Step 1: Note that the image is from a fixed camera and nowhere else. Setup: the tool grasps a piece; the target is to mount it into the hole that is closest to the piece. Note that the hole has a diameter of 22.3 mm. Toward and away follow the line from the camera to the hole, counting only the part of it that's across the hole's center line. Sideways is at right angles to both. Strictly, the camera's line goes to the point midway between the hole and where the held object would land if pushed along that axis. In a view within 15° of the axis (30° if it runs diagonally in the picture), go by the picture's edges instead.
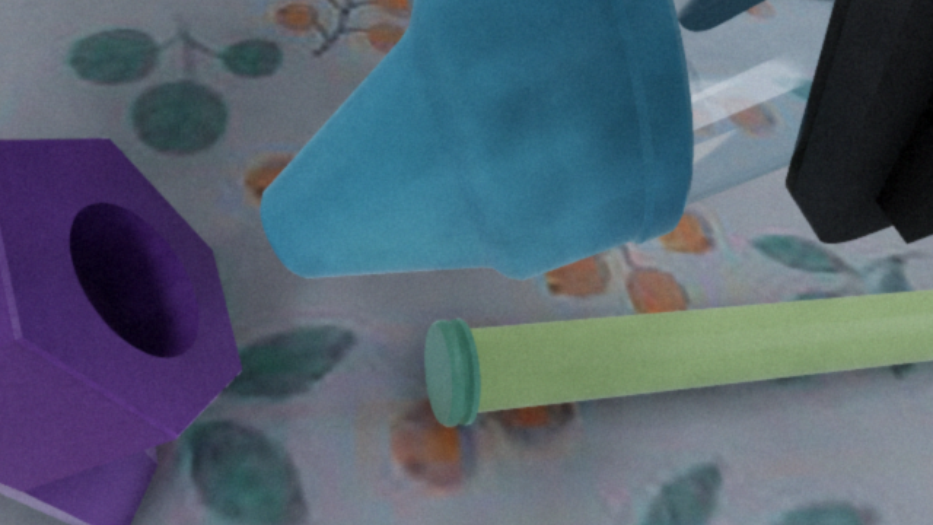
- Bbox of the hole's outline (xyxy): [69, 203, 198, 357]

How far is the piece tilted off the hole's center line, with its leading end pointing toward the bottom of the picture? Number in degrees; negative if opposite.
1
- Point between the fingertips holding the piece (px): (851, 7)
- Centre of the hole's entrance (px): (143, 282)
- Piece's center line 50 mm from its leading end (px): (709, 38)
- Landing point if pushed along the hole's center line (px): (145, 298)
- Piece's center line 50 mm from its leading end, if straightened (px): (711, 46)
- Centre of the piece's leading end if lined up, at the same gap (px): (279, 219)

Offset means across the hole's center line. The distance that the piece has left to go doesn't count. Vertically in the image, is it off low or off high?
Low

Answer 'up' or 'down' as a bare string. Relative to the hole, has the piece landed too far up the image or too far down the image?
down

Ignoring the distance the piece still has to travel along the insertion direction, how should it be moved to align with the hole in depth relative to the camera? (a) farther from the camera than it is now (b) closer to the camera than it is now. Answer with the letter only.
a

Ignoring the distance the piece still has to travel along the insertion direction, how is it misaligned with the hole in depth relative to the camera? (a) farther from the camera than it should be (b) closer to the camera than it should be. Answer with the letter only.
b
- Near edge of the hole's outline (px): (91, 304)
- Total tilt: 1°
